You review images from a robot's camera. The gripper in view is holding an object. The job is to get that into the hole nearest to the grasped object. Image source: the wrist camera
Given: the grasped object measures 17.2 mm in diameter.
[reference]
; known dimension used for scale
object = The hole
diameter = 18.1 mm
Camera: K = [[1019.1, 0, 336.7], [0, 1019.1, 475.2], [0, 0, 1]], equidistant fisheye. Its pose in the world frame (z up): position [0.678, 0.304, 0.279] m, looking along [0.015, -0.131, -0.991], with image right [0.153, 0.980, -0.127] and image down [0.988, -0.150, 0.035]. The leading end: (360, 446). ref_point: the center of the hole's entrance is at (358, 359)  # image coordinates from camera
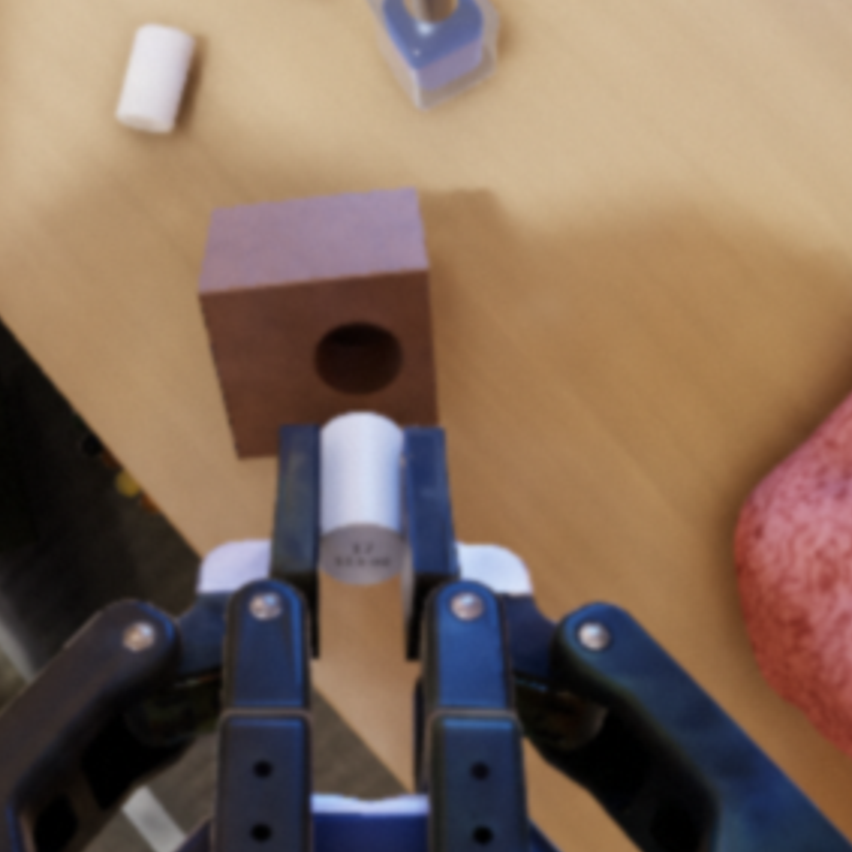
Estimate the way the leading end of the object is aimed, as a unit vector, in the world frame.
[-0.68, 0.02, -0.73]
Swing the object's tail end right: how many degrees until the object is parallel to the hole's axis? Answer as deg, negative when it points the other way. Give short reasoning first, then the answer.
Leading end at (360, 446)
20 mm back along its center line: (362, 524)
If it were straight, that would be at (363, 522)
The difference has a component of 2.0 px left
At about 5.69 px/mm, that's 2.0 / 5.69 = 0.4 mm
Its tail end leans asin(0.4 / 20) = 1° that way, so its leading end points right
So: +1
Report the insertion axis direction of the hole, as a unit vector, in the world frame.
[-0.67, 0.00, -0.74]
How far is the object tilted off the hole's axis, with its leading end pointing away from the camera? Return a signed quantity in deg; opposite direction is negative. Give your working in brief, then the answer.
If it were straight, the object would be seen about 42° from end-on
It's seen about 43° from end-on
Its tail end leans 43 - 42 = 1° away from the camera, so its leading end points toward the camera
So: -1
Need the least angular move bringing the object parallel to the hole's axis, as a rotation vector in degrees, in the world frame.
[-1, -1, 1]
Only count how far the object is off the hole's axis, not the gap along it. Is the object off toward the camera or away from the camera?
away from the camera
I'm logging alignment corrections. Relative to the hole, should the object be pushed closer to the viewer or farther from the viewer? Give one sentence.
It should be pushed closer to the viewer.
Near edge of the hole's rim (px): (357, 322)
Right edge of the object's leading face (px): (406, 445)
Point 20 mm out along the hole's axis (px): (361, 424)
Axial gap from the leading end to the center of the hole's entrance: 19.3 mm
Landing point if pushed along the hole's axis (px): (358, 383)
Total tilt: 1 deg
